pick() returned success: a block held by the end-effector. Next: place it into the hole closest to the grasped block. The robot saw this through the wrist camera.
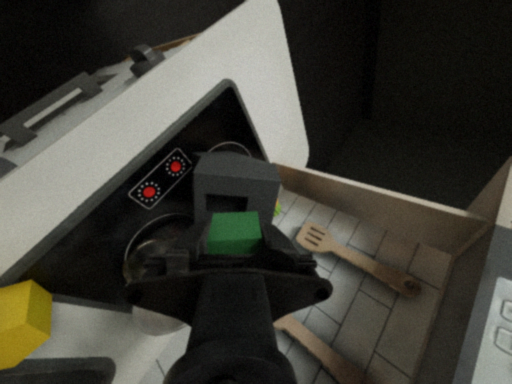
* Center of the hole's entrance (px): (225, 208)
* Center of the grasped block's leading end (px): (236, 225)
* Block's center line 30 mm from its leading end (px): (235, 248)
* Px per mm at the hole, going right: 1.0
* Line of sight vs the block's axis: 33.6°
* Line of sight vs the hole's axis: 34.6°
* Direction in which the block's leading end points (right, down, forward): [-0.08, -0.41, 0.91]
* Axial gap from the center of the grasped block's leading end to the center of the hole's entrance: 25 mm
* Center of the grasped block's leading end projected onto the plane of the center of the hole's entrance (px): (236, 208)
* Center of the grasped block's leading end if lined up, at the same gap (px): (223, 225)

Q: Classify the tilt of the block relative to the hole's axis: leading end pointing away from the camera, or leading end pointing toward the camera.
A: Away

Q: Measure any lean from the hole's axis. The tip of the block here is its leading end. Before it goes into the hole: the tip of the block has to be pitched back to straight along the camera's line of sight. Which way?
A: Toward the lens

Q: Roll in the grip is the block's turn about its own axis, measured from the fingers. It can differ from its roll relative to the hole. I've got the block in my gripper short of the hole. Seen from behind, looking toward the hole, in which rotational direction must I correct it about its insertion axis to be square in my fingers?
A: Clockwise

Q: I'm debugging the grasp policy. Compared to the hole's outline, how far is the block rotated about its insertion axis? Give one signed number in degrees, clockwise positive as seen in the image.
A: -7.8°

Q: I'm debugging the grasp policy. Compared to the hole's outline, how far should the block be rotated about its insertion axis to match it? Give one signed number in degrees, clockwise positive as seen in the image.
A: 7.8°

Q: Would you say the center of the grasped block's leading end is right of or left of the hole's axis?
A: Right

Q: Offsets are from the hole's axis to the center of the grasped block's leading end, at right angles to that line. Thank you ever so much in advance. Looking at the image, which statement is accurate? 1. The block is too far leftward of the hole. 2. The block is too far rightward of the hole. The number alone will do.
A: 2
